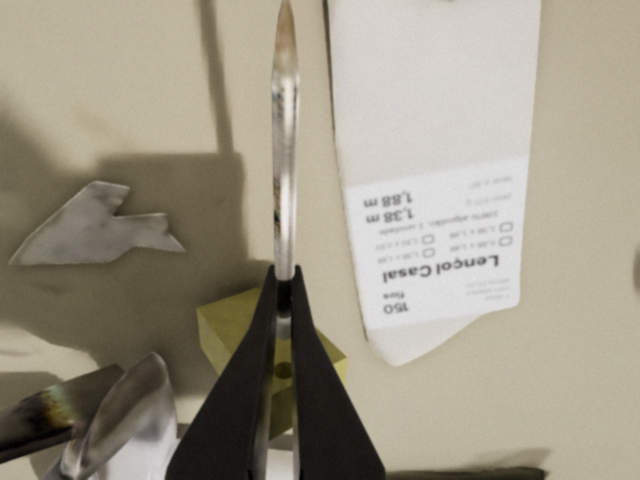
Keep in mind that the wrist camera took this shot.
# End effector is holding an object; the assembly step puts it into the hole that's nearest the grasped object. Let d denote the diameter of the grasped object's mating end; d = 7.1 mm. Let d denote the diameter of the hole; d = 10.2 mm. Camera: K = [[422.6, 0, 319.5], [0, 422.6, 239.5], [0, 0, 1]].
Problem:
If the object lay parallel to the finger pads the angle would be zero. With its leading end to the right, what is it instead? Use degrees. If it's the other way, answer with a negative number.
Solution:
0.1

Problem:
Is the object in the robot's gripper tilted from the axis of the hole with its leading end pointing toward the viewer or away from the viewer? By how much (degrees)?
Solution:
Away, 13.3 deg

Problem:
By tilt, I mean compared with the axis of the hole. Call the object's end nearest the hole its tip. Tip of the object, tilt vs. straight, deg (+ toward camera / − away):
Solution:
-13.3°

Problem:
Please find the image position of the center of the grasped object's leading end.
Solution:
(284, 333)

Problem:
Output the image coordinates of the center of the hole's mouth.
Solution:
(284, 370)

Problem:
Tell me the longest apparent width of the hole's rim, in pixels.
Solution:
23 px

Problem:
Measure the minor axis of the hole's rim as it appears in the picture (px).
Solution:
17 px

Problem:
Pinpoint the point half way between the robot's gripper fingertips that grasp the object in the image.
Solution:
(286, 274)

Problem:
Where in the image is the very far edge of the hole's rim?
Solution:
(284, 361)

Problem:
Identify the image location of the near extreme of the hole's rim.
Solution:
(284, 379)

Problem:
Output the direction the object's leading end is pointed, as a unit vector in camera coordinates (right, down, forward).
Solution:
[-0.06, 0.74, 0.67]

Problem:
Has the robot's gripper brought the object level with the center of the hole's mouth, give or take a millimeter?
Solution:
No

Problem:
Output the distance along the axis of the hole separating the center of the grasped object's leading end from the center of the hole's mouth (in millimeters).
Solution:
21.9 mm

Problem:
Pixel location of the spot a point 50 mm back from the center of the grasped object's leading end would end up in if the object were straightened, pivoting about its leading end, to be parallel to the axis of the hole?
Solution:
(286, 226)

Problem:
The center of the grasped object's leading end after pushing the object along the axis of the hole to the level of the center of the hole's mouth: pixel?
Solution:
(283, 371)

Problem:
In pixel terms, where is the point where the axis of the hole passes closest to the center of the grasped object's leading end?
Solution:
(285, 332)
